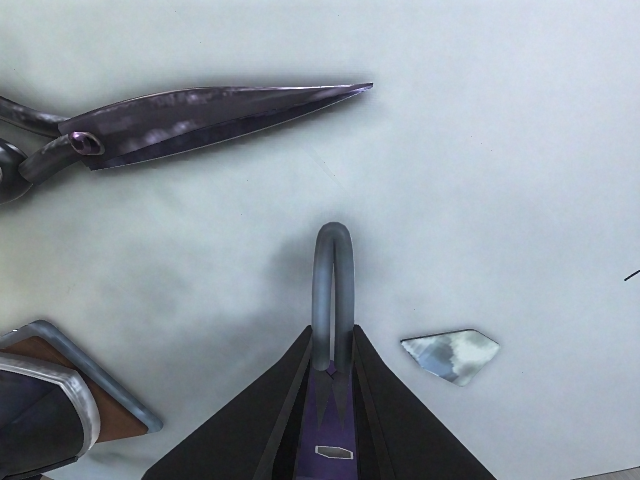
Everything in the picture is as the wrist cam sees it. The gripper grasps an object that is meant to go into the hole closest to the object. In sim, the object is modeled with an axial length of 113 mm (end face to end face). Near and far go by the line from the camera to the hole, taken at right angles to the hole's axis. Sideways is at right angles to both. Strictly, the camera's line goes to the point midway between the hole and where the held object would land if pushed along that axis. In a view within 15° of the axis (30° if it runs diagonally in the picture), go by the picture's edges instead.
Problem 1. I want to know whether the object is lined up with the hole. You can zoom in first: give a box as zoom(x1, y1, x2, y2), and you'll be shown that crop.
zoom(250, 340, 390, 480)
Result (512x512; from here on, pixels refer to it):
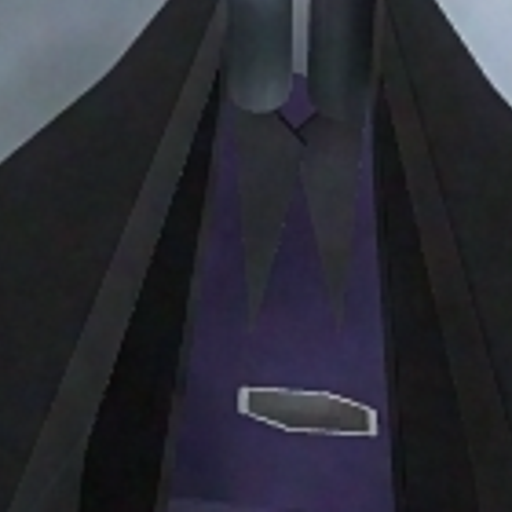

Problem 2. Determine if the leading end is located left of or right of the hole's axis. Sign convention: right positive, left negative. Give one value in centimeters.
-0.60

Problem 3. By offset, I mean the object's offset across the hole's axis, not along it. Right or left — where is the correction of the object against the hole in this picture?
Right

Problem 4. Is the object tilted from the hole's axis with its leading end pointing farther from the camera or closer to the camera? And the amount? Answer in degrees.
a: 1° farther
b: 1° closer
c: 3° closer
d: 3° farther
c

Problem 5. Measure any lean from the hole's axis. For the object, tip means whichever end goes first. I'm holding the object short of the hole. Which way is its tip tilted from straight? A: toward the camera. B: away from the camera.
A

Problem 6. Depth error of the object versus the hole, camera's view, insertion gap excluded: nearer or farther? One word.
farther

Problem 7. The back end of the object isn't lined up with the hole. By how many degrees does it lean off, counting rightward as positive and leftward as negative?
-19°

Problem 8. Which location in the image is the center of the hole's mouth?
[308, 411]

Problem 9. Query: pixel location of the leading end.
[295, 336]

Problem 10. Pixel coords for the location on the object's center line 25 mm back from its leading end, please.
[298, 193]

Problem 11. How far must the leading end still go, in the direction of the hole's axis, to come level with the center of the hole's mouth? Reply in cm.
0.47 cm

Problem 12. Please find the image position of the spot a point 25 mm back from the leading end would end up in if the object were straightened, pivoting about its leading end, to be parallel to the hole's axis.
[345, 239]

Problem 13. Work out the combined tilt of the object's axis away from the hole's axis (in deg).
19
